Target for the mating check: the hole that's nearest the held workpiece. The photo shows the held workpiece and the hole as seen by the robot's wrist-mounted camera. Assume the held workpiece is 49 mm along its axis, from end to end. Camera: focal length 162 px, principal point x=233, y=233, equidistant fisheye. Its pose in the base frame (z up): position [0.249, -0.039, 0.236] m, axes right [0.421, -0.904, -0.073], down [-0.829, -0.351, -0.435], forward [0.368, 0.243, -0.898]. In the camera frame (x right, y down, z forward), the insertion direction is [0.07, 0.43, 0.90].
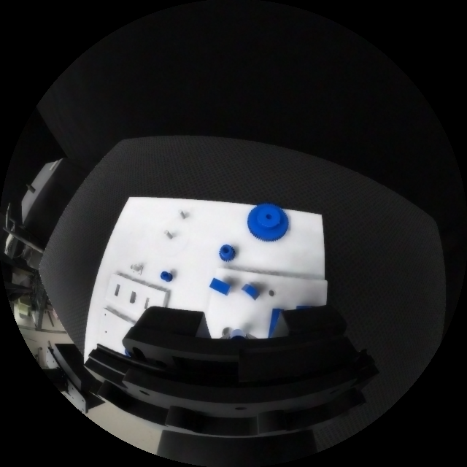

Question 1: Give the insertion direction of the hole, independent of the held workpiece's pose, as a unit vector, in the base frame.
[0.00, 0.00, -1.00]
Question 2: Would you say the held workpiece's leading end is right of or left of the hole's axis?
Right
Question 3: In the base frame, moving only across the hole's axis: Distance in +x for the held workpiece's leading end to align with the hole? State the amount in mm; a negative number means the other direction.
-5
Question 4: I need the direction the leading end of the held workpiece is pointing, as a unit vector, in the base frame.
[-0.04, 0.04, -1.00]
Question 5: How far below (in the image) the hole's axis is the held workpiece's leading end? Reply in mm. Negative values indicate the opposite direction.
0
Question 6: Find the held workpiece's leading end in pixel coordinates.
x=237, y=335
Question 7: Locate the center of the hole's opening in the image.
x=228, y=333
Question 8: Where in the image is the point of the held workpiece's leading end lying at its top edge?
x=237, y=329
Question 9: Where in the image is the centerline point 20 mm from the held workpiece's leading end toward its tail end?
x=237, y=338
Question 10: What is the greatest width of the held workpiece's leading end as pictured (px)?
14 px
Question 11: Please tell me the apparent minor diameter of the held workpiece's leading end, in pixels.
13 px
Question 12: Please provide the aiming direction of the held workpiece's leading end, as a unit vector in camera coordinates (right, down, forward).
[0.01, 0.45, 0.89]
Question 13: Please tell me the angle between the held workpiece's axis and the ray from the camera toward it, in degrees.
9°
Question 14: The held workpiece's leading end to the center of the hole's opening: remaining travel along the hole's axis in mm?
Hard to tell from nearly end-on: roughly 4 to 25 mm. A side view would settle it.
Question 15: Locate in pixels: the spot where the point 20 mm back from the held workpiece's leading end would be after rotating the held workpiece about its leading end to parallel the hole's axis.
x=236, y=338
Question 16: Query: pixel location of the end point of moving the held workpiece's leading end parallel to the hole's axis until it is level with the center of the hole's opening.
x=238, y=333
